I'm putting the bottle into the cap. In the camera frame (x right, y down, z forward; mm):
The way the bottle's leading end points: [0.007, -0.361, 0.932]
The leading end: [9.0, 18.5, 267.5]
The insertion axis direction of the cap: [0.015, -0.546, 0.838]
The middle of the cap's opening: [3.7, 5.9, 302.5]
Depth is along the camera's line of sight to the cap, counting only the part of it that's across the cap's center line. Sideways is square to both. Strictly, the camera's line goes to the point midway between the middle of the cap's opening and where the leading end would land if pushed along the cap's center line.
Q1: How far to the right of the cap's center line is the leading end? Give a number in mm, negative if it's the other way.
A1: +6.0
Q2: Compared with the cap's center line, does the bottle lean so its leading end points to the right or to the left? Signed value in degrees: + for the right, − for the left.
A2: -1
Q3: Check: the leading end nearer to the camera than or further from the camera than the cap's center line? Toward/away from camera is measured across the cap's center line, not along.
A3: nearer
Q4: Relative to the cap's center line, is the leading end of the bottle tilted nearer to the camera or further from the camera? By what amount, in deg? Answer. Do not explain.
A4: 12° further
